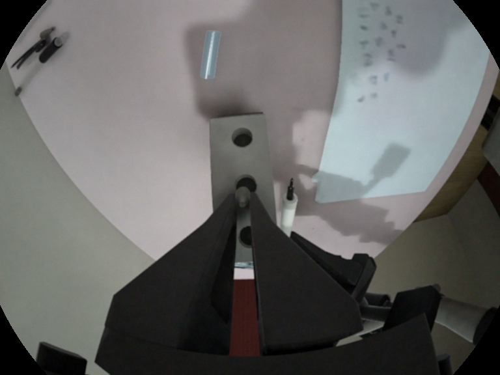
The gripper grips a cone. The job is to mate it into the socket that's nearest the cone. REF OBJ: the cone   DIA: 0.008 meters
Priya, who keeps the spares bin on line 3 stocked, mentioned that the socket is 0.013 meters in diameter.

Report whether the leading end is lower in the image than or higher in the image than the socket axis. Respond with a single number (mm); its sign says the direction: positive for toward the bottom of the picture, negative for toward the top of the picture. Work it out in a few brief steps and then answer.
Leading end at (243, 193), socket at (245, 185)
Gap along the axis ≈ 1.6 mm
Pushed straight in, it lands at (243, 193)
Its miss has a component of 8.3 px toward the bottom of the picture
Scale that way ≈ 1.75 px/mm
Offset = 8.3 / 1.75 = 4.7 mm
Answer: 4.7
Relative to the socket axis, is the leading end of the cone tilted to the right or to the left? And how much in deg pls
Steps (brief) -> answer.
Leading end at (243, 193)
10 mm back along its center line: (242, 199)
If it were straight, that would be at (241, 191)
The difference has a component of 0.6 px to the right
At about 1.96 px/mm, that's 0.6 / 1.96 = 0.3 mm
Its rear end leans asin(0.3 / 10) = 2° that way, so its leading end points to the left
Answer: left, 2 degrees
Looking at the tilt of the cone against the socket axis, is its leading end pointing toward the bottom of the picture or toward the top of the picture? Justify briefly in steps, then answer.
Leading end at (243, 193)
10 mm back along its center line: (242, 199)
If it were straight, that would be at (241, 191)
The difference has a component of 8.2 px toward the bottom of the picture
At about 1.96 px/mm, that's 8.2 / 1.96 = 4.2 mm
Its rear end leans asin(4.2 / 10) = 25° that way, so its leading end points toward the top of the picture
Answer: up
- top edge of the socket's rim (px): (245, 174)
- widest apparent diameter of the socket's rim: 23 px
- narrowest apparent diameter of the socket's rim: 22 px
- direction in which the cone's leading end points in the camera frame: [-0.01, -0.30, 0.95]
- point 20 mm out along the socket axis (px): (243, 179)
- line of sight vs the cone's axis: 19 degrees
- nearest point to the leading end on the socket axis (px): (245, 184)
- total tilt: 25 degrees
